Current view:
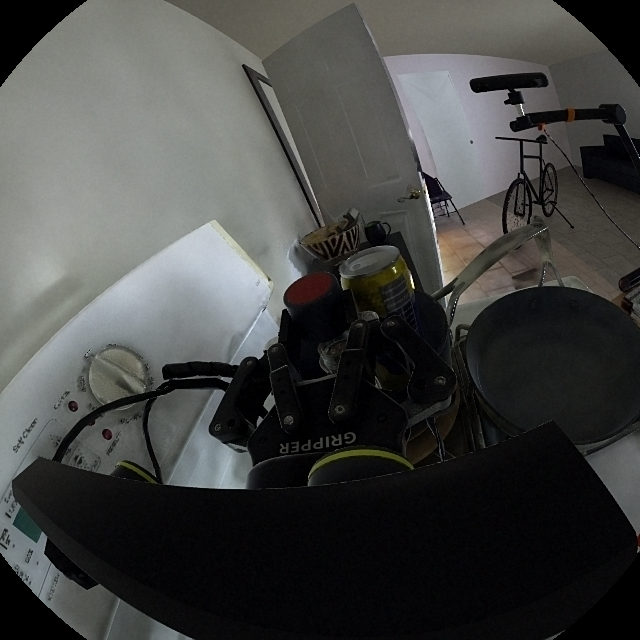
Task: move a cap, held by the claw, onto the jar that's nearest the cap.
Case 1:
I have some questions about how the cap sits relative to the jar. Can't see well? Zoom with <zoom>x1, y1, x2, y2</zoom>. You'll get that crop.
<zoom>260, 250, 390, 380</zoom>
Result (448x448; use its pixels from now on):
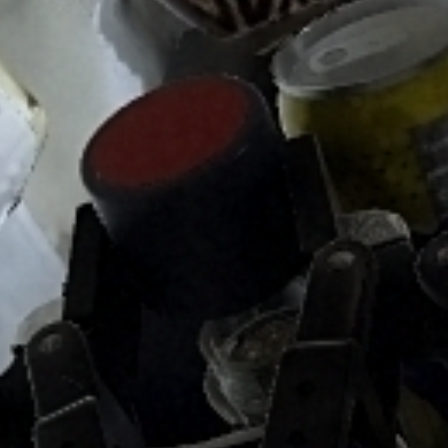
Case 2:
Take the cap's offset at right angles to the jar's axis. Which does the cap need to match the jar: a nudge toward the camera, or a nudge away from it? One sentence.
It needs a nudge away from the camera.
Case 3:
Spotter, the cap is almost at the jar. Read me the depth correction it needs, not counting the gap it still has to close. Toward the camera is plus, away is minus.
-3 mm
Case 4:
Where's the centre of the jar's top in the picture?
(262, 320)
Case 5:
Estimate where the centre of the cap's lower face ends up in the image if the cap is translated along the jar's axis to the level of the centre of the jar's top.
(262, 328)
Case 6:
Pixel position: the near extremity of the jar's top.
(281, 358)
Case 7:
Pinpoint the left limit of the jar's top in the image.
(199, 350)
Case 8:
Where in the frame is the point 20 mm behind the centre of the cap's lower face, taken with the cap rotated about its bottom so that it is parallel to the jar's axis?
(188, 174)
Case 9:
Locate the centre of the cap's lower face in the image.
(224, 248)
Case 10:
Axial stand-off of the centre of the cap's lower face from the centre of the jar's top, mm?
24 mm
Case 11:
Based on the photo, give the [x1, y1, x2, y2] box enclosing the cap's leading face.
[133, 182, 319, 323]
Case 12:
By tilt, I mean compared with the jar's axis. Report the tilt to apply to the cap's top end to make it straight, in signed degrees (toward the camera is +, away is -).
-9°
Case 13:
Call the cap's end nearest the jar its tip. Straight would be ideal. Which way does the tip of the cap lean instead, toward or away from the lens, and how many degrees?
Away from the lens, 9°
